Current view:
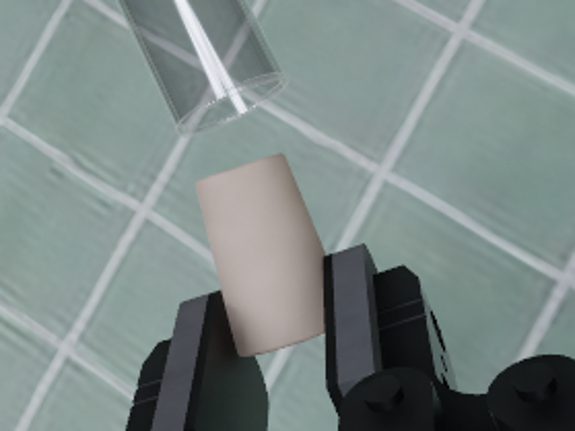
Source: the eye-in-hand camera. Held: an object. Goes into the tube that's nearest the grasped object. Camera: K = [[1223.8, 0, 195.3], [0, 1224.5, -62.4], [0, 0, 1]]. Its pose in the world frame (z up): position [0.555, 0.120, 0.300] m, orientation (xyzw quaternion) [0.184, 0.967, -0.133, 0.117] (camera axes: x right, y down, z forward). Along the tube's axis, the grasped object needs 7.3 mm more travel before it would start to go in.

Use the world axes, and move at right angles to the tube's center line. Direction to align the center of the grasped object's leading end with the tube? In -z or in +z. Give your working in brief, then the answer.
Move right ≈ 3.5 mm, along [-0.97, -0.12, -0.19]
Move away from the camera ≈ -7.9 mm, along [0.19, 0.04, -0.98]
z: 3.5 × -0.19 + -7.9 × -0.98 = 7.1 mm
=> +z
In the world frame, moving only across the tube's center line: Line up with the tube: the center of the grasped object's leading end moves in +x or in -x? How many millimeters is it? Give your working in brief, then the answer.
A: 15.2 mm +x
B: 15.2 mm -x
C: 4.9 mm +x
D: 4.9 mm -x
Move right ≈ 3.5 mm, along [-0.97, -0.12, -0.19]
Move away from the camera ≈ -7.9 mm, along [0.19, 0.04, -0.98]
x: 3.5 × -0.97 + -7.9 × 0.19 = -4.9 mm
=> D
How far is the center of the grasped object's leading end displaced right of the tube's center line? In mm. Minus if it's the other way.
-3.5
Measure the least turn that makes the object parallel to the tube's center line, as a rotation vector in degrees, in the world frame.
[6, 1, 9]
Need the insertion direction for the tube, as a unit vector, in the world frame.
[0.12, -0.99, -0.01]
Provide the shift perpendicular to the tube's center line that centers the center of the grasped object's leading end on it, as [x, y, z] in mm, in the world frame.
[-4.9, -0.7, 7.1]
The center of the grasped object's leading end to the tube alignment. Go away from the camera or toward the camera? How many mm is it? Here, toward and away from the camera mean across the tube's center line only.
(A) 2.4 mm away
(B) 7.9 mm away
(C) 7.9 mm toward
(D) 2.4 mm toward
C
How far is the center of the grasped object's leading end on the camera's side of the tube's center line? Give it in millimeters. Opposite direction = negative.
-7.9
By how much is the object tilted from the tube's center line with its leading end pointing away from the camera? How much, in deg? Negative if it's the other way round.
-7
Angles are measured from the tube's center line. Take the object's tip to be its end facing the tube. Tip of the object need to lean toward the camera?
No
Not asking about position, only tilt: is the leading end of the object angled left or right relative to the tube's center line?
Right
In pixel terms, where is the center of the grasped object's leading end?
[238, 167]
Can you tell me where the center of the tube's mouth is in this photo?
[234, 108]
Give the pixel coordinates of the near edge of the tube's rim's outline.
[229, 98]
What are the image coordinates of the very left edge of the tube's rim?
[185, 133]
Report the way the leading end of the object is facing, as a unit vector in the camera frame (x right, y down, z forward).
[-0.31, -0.93, 0.21]
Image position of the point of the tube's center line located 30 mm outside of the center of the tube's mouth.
[322, 285]
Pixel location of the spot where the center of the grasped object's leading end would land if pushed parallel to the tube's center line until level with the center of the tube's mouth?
[219, 127]
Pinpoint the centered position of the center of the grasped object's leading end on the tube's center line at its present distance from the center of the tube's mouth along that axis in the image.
[254, 149]
